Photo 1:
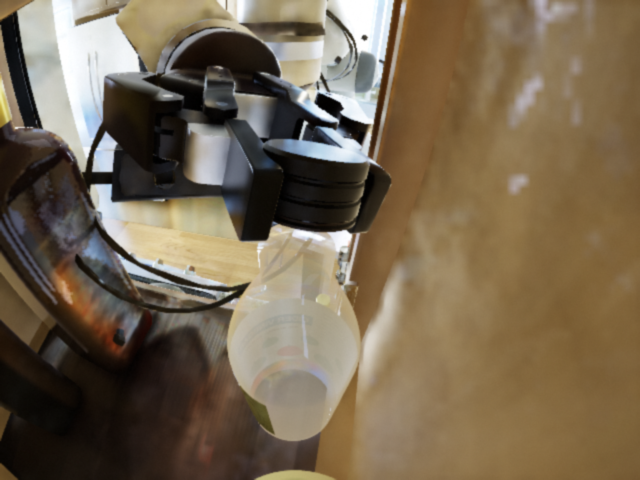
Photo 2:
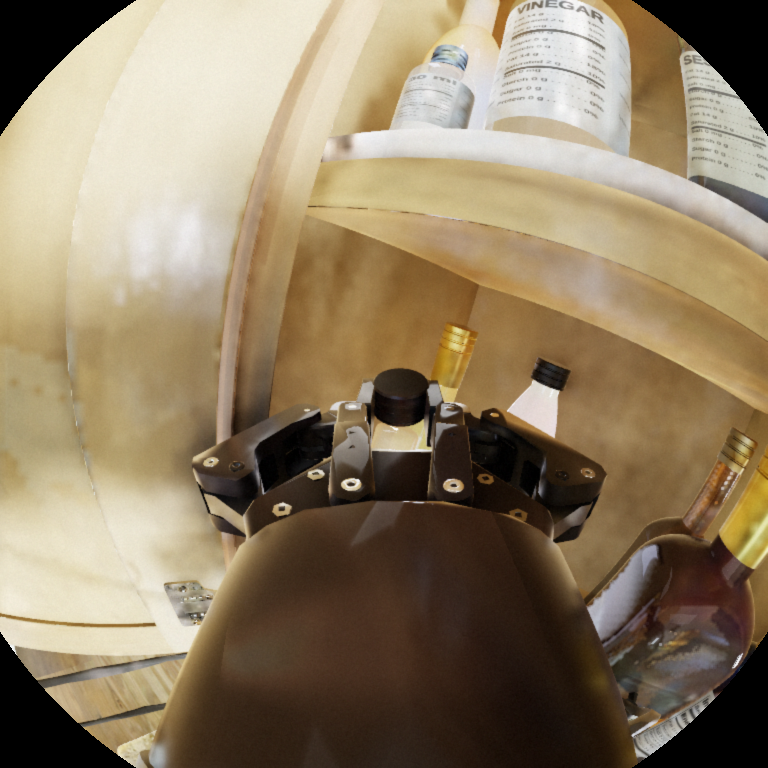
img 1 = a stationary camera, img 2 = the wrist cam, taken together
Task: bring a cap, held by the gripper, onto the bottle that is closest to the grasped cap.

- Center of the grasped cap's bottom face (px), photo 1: (305, 210)
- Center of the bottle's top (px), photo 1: (296, 247)
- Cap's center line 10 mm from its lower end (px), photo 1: (311, 177)
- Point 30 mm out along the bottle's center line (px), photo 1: (300, 164)
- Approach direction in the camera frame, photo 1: [-0.08, 0.72, 0.69]
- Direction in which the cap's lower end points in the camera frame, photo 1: [-0.18, 0.89, 0.43]
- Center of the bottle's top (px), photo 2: (397, 432)
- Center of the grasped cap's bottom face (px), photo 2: (400, 409)
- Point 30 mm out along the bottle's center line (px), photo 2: (412, 384)
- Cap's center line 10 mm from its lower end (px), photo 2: (400, 394)
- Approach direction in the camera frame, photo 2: [-0.25, 0.91, 0.32]
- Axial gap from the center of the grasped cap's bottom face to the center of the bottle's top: 14 mm
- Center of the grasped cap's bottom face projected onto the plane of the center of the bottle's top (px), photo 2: (393, 431)
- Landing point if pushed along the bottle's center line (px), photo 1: (303, 245)
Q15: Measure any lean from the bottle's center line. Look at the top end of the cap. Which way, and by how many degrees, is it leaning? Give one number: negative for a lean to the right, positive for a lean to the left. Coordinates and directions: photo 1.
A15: -6°
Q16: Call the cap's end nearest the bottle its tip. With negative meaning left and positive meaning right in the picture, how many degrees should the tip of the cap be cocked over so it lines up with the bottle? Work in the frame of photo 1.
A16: 6°
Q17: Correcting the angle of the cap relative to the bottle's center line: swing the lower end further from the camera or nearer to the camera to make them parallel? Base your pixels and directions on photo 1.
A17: Further
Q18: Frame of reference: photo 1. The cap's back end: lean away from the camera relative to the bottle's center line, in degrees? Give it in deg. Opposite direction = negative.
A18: +18
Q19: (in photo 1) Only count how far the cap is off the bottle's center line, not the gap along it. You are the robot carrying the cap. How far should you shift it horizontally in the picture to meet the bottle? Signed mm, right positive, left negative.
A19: -2 mm
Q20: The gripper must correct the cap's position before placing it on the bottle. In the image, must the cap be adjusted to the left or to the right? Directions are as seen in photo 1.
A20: To the left
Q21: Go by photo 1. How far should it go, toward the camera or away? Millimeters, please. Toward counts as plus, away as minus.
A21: +1 mm
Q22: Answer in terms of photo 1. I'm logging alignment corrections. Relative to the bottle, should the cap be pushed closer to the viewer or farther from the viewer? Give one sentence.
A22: It should be pushed closer to the viewer.
